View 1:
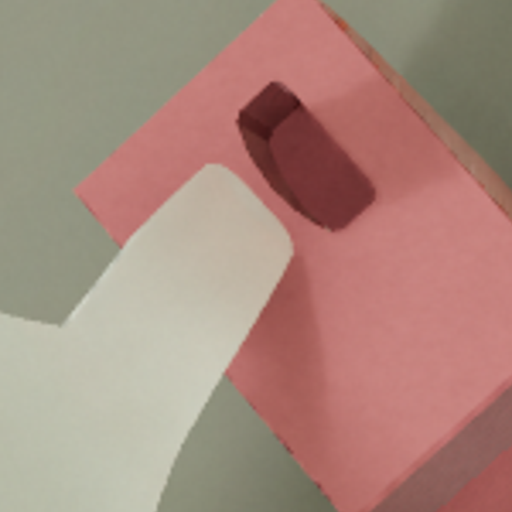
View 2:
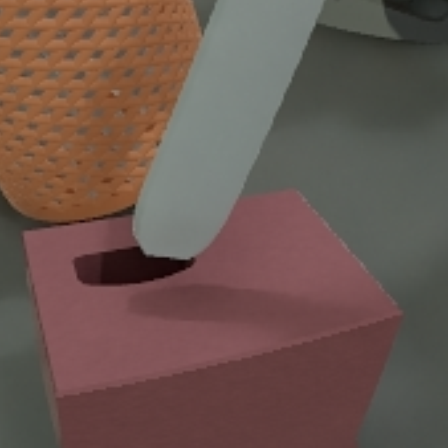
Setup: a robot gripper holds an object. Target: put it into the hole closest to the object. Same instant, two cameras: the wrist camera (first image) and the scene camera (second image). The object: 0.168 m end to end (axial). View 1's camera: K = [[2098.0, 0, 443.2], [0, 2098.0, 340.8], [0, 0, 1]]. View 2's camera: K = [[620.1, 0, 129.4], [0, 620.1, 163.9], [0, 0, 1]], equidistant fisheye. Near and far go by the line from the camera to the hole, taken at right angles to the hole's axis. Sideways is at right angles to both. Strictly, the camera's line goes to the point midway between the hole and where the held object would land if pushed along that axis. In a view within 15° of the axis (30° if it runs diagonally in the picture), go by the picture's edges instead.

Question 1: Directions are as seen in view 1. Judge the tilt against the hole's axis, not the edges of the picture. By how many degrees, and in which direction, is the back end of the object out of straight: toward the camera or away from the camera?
19°, toward the camera
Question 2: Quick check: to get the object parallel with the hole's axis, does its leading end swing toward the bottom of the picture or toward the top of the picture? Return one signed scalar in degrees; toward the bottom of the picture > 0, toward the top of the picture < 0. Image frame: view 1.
7
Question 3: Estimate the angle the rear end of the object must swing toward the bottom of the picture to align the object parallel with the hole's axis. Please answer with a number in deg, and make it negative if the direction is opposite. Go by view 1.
-7
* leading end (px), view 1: (250, 207)
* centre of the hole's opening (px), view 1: (300, 161)
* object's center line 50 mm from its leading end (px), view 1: (191, 286)
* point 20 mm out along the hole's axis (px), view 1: (236, 120)
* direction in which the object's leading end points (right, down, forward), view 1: [-0.01, -0.18, 0.98]
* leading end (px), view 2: (164, 251)
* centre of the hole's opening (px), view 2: (135, 264)
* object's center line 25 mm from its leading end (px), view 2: (247, 62)
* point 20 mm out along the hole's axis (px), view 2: (135, 129)
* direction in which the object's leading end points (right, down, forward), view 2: [-0.33, 0.85, 0.40]
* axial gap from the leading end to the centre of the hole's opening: 6 mm
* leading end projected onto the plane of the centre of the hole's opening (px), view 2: (163, 289)
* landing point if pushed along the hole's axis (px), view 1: (269, 216)
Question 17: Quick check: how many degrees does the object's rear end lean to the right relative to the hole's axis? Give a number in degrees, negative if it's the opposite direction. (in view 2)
20
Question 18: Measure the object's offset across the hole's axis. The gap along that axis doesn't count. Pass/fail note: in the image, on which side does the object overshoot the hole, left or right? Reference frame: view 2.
Right
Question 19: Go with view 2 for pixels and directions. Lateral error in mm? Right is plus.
4 mm
